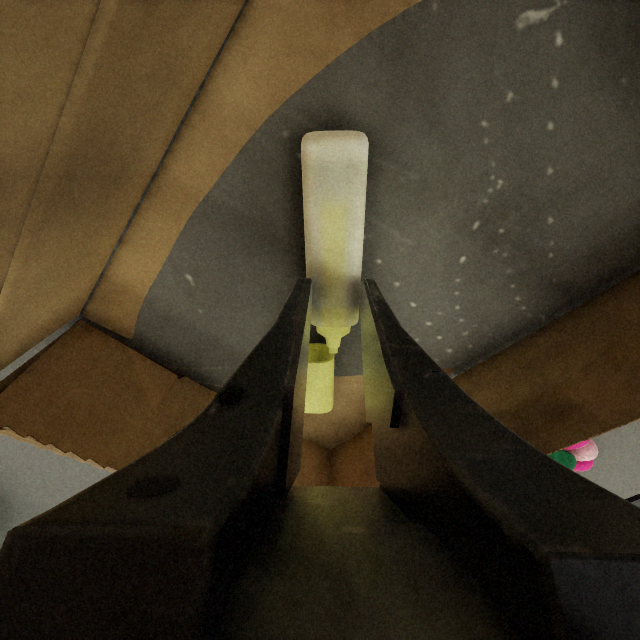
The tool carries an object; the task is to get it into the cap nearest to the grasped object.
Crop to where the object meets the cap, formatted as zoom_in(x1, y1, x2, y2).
zoom_in(260, 260, 400, 400)
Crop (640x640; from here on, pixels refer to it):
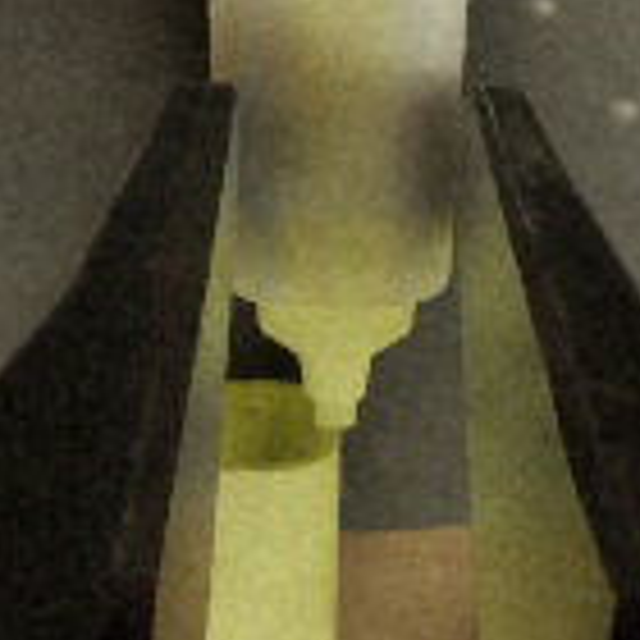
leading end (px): (334,423)
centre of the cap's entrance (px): (237,423)
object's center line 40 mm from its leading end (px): (336,121)
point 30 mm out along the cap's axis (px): (227,207)
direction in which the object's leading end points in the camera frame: [0.02, 0.79, 0.61]
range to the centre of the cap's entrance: 17.3 cm
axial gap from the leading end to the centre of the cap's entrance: 2 mm
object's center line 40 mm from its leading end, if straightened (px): (336,117)
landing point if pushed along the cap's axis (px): (334,435)
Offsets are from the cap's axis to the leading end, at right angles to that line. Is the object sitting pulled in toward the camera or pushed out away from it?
Pulled in toward the camera, 2 mm.
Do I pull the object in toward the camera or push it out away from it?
Push it out away from the camera, 2 mm.
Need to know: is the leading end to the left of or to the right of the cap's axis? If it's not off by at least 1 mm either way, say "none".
right
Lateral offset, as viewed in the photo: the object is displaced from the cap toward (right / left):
Right
